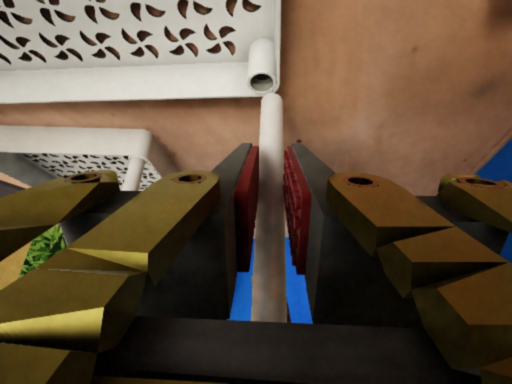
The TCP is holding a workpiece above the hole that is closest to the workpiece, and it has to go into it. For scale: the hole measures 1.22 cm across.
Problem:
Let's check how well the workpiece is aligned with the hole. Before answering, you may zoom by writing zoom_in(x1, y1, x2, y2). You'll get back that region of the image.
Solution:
zoom_in(230, 50, 340, 160)
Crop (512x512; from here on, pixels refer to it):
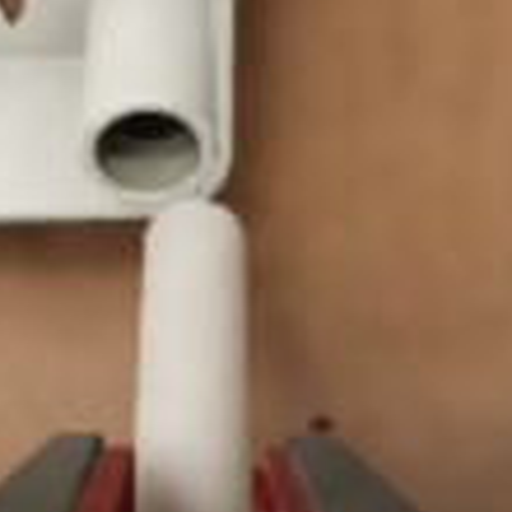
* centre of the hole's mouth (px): (148,156)
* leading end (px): (194,241)
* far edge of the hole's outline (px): (148,196)
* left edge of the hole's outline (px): (95,155)
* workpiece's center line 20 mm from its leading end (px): (192,357)
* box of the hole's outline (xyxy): [95, 112, 201, 196]
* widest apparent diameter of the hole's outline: 105 px
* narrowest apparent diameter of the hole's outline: 83 px
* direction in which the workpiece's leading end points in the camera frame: [0.04, -0.85, 0.52]
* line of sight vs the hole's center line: 43.9 deg
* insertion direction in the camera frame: [0.03, -0.92, 0.38]
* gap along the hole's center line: 4 mm
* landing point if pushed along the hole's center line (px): (194,217)
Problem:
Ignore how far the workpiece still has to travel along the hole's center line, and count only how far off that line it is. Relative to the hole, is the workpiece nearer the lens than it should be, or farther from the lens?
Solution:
Farther
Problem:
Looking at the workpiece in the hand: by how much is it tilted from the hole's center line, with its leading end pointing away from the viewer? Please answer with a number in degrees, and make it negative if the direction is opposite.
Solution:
9.0
